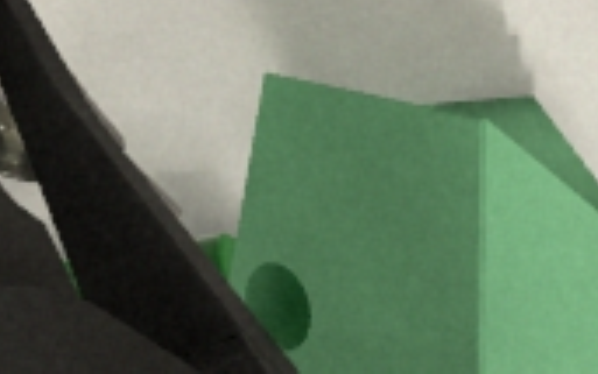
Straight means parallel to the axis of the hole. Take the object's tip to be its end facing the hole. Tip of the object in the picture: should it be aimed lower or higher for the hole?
higher

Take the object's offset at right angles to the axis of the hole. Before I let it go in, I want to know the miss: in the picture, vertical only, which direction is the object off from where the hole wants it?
Up

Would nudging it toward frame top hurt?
Yes

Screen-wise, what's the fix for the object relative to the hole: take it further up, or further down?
Take it further down on the screen.
